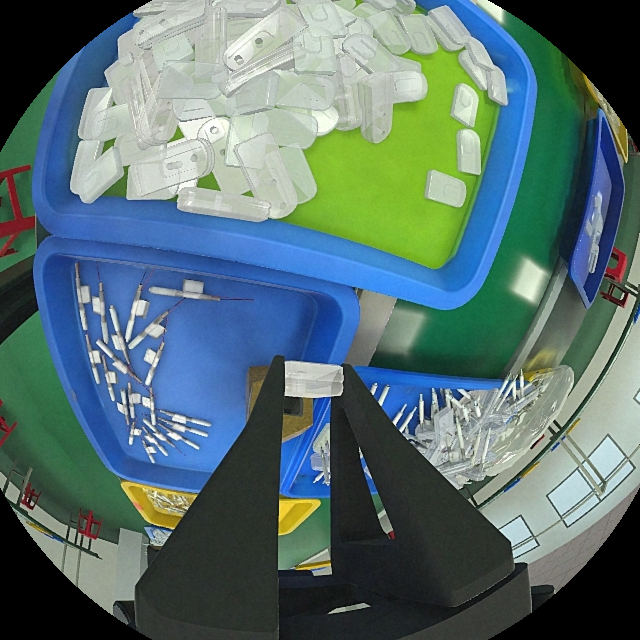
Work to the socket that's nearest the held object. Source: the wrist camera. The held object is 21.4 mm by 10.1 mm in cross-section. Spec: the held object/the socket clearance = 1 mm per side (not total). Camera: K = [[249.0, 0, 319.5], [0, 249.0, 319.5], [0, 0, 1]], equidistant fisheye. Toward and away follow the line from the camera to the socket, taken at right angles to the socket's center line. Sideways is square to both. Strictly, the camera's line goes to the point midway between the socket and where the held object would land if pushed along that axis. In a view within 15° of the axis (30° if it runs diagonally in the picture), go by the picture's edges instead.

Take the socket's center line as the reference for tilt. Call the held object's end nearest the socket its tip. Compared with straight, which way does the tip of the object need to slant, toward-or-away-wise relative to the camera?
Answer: Toward the camera
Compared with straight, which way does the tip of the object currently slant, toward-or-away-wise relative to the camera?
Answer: Away from the camera
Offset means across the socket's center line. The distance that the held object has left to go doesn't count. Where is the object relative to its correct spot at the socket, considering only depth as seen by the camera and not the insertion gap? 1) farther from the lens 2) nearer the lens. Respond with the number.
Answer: 2
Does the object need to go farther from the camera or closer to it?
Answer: Farther from the camera, by 2.8 mm.
